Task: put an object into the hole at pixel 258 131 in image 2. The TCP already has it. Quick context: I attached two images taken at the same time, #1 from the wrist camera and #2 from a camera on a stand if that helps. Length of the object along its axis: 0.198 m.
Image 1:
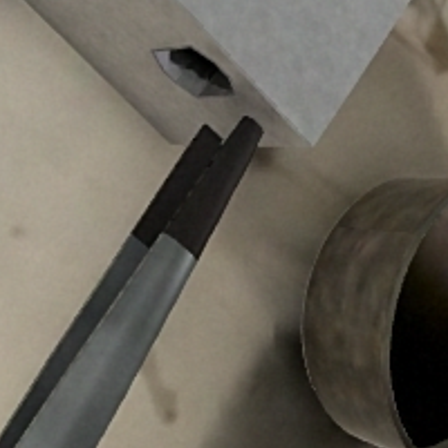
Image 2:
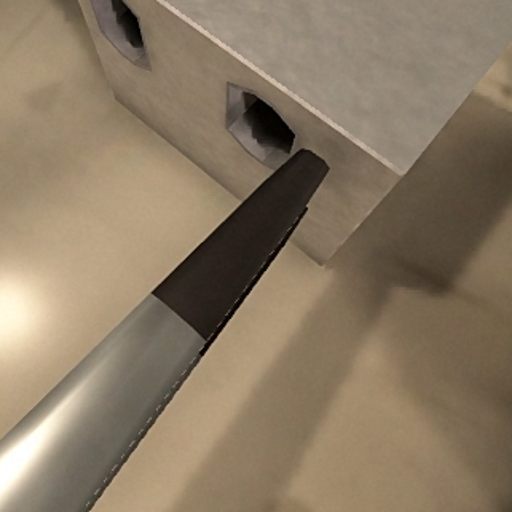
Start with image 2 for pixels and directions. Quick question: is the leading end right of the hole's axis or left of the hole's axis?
right
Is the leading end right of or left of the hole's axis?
right
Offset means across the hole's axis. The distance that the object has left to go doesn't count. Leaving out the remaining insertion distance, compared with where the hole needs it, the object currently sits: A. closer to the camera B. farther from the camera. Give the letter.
A
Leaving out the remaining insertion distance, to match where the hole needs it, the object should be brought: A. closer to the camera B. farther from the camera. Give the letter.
B
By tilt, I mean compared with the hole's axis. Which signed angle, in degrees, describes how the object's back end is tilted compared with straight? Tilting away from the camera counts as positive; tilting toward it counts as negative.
-8°
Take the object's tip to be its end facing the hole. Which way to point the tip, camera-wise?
Toward the camera.
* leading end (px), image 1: [232, 128]
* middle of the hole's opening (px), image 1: [194, 73]
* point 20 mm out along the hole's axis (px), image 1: [137, 147]
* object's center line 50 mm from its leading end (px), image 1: [111, 335]
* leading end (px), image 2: [304, 181]
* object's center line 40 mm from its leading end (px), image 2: [124, 389]
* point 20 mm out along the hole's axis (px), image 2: [180, 212]
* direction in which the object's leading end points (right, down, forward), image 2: [0.63, -0.66, 0.41]
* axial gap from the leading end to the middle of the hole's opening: 4.0 mm
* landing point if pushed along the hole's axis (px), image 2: [319, 164]
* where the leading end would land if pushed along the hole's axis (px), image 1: [243, 113]
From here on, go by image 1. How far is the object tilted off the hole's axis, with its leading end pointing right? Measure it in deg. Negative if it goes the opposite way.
-5
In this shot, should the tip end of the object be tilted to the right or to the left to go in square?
It should be tilted to the right.
